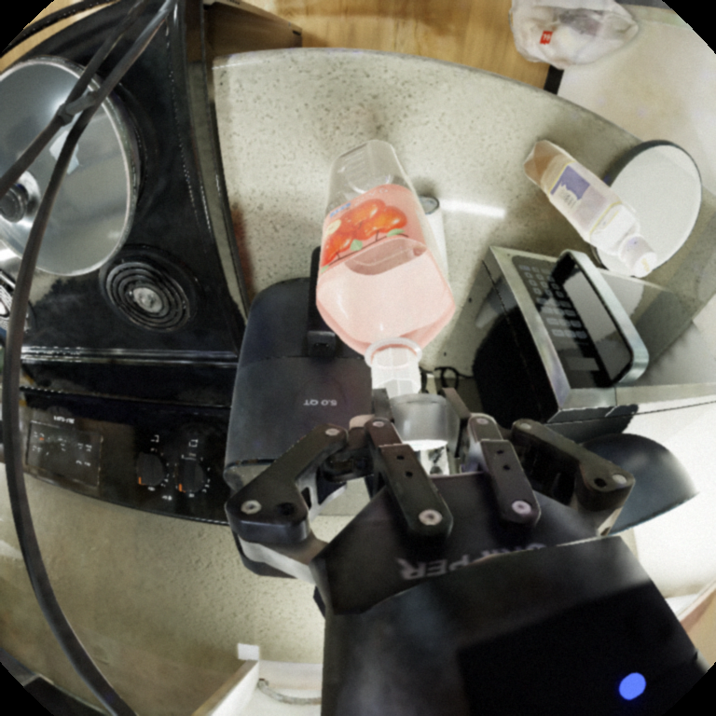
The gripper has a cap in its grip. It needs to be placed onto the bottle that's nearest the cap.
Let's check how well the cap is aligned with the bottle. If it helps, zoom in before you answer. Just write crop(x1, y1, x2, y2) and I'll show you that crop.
crop(350, 340, 470, 460)
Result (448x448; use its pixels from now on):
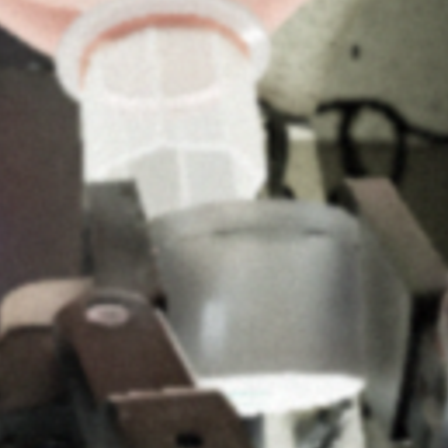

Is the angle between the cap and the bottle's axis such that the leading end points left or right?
right

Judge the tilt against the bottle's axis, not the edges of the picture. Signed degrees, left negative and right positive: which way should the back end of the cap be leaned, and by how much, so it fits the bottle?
+2.9°

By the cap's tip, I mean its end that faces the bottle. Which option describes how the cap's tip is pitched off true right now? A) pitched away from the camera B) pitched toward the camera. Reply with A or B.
B

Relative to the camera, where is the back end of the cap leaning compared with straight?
Away from the camera

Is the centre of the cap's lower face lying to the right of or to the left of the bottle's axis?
right

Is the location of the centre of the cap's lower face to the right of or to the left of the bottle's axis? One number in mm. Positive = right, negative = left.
9.1
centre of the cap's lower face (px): (245, 232)
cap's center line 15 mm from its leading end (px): (252, 339)
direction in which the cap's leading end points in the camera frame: [0.00, -0.90, 0.43]
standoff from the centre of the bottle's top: 8.5 mm
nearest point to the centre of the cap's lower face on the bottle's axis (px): (180, 242)
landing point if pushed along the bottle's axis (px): (238, 179)
